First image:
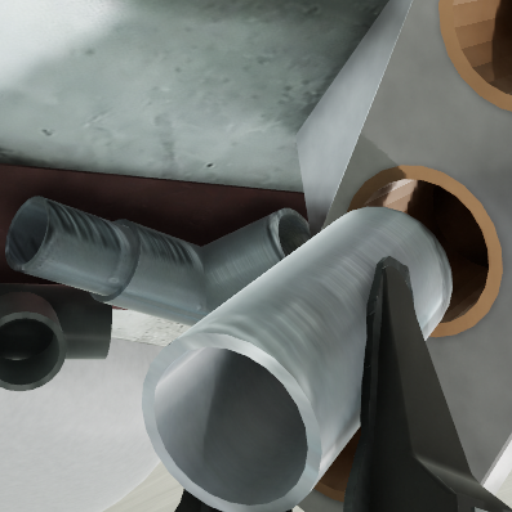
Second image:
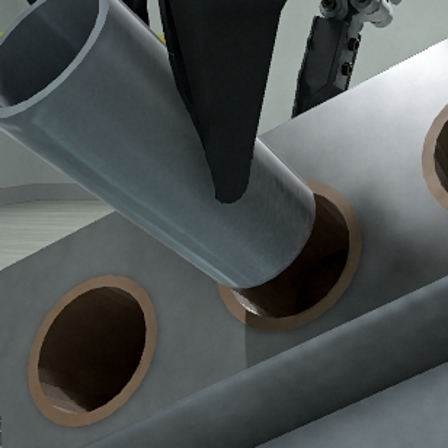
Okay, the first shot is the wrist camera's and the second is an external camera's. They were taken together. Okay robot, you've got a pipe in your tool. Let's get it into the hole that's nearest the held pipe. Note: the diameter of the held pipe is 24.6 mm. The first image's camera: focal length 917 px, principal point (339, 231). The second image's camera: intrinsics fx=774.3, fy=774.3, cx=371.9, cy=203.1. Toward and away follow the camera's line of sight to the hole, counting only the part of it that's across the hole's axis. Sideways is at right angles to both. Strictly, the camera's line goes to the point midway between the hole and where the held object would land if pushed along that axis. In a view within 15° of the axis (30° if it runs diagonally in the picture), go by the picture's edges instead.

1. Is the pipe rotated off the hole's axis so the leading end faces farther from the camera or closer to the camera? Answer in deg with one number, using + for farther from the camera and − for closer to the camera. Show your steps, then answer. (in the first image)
Leading end at (382, 275)
50 mm back along its center line: (241, 415)
If it were straight, that would be at (184, 402)
The difference has a component of 36.7 px closer to the camera
At about 5.26 px/mm, that's 36.7 / 5.26 = 7.0 mm
Its tail end leans asin(7.0 / 50) = 8° that way, so its leading end points farther from the camera
=> 8

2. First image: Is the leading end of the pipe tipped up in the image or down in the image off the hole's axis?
Up

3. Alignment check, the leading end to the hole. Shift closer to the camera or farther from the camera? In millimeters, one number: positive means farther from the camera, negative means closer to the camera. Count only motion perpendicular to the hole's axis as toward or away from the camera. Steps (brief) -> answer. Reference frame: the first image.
The first image: leading end at (382, 275), hole at (418, 253)
The second image: leading end at (259, 229), hole at (286, 252)
Let g be the gap along the axis, d the offset away from the first image's camera, and s the offset downward in the first image
s ≈ 0.0 mm
In the first image it looks 7.3 mm out along the axis: 0.56 g + 0.83 d = 7.3
In the second image it looks 6.8 mm out along the axis: 0.57 g - 0.69 d + 0.45 s = 6.8
Solving: g = 12.4 mm, d = 0.4 mm
=> -0.4
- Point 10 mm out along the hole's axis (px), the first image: (391, 270)
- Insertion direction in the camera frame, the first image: [0.54, -0.28, 0.79]
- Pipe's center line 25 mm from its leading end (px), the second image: (172, 156)
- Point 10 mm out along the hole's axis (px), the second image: (263, 233)
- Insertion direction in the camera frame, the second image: [0.35, 0.42, 0.84]
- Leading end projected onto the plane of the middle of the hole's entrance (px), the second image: (288, 252)
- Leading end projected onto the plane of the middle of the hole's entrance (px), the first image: (417, 253)
